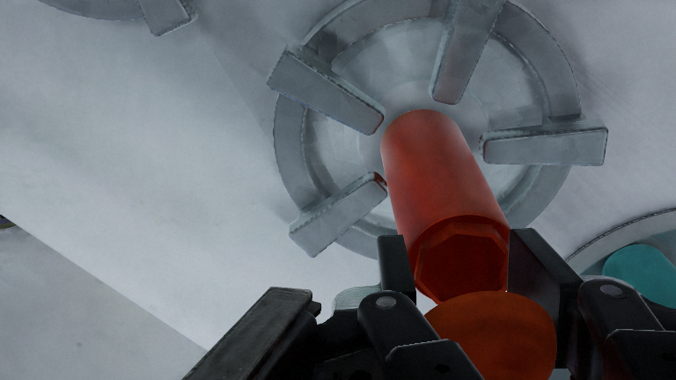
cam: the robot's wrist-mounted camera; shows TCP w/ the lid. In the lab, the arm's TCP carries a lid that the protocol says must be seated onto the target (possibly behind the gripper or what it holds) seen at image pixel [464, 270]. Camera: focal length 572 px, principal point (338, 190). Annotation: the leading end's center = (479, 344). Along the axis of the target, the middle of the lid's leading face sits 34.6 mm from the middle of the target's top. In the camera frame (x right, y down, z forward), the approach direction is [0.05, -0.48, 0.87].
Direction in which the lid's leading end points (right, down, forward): [0.00, -0.53, 0.85]
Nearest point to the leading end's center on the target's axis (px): (485, 357)
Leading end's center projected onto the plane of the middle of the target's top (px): (459, 259)
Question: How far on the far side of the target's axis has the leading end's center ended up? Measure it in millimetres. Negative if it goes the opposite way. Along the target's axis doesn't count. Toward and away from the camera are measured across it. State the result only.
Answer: -4.4
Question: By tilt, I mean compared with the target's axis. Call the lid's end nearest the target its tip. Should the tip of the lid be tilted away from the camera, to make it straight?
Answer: Yes
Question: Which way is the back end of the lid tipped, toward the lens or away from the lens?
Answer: Away from the lens
